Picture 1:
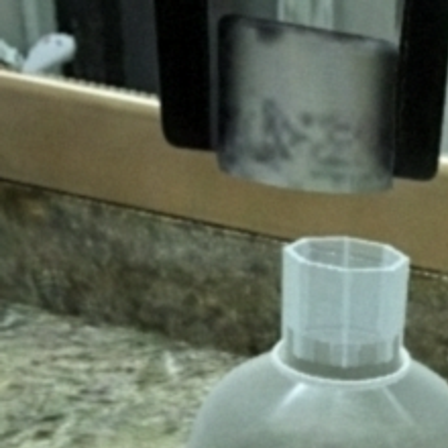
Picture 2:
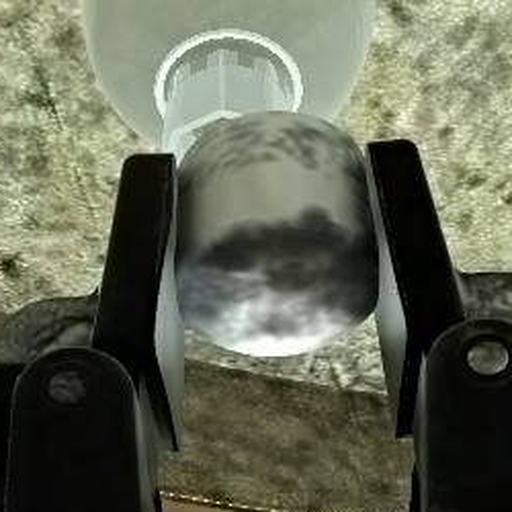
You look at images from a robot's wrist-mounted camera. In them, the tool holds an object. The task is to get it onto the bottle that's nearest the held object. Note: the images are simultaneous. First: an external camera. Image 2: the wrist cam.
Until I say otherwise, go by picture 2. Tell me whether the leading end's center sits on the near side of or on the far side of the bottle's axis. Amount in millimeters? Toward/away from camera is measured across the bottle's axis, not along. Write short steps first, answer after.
Picture 2: leading end at [272, 187], bottle at [228, 165]
Picture 1: leading end at [308, 174], bottle at [348, 252]
Let g be the gap along the axis, d the offset away from picture 2's camera, and s the offset to the right in picture 2
s ≈ 6.8 mm
In picture 2 it looks 3.2 mm out along the axis: 0.63 g + 0.78 d - 0.03 s = 3.2
In picture 1 it looks 12.3 mm out along the axis: 0.96 g + 0.28 d + 0.01 s = 12.3
Solving: g = 15.0 mm, d = -7.8 mm
Answer: Near side, 7.8 mm
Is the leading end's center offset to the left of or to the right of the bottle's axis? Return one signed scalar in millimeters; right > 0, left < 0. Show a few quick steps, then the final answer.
Leading end at [272, 187], bottle at [228, 165]
Gap along the axis ≈ 15.0 mm
Pushed straight on, it lands at [269, 128]
Its miss has a component of 41.5 px right
Scale that way ≈ 6.11 px/mm
Offset = 41.5 / 6.11 = 6.8 mm
Answer: 6.8
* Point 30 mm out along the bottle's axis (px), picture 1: [357, 81]
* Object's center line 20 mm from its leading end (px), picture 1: [312, 43]
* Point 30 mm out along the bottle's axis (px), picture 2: [226, 297]
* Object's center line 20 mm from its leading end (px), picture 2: [277, 286]
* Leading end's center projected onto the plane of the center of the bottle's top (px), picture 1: [306, 260]
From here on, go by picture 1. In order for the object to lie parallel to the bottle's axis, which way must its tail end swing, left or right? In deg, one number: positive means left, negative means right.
0
